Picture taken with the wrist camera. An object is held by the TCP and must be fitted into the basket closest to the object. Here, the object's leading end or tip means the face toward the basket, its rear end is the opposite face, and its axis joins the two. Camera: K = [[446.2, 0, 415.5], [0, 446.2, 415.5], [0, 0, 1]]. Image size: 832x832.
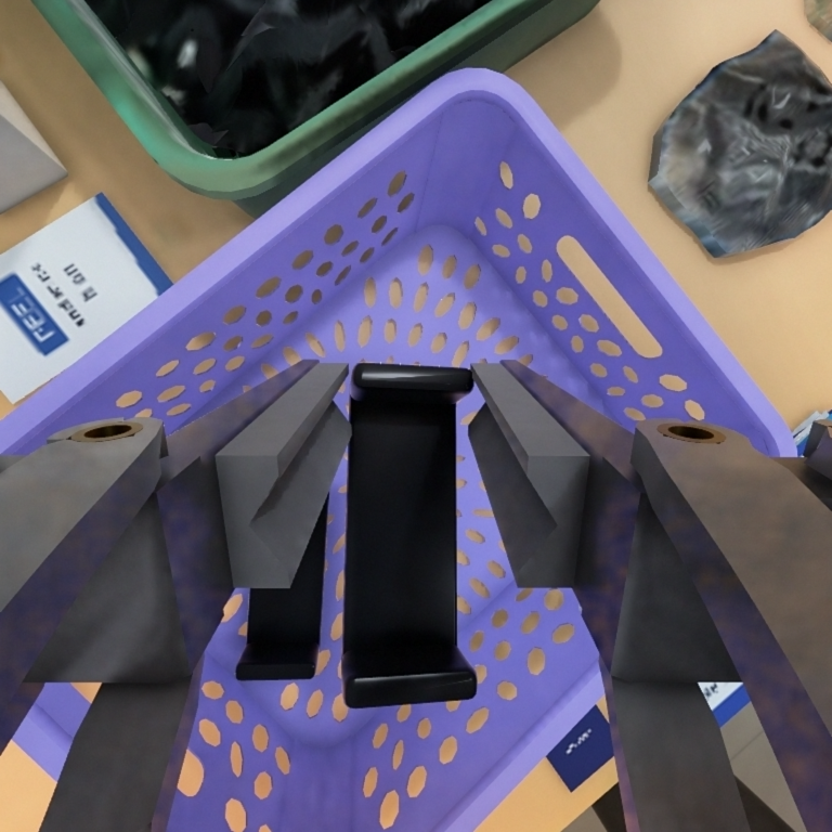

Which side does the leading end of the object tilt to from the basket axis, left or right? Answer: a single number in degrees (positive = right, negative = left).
-2.4
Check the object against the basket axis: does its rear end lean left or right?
right
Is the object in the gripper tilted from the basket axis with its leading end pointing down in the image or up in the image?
down
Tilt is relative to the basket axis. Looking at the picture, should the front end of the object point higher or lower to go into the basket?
higher
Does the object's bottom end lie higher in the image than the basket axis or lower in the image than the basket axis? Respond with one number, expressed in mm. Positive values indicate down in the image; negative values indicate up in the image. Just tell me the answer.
0
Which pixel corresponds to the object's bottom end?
(400, 518)
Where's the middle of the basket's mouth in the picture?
(397, 507)
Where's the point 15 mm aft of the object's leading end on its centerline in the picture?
(409, 523)
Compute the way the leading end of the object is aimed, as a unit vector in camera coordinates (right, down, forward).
[-0.18, 0.14, 0.97]
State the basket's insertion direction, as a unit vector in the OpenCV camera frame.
[-0.14, 0.01, 0.99]
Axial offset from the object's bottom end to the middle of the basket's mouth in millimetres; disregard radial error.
Unclear from nearly end-on: about 8 to 23 mm. A side view would settle it.
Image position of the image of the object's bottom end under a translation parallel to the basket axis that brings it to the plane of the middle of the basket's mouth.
(396, 509)
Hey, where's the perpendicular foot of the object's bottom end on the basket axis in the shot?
(401, 516)
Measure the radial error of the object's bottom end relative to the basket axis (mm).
1
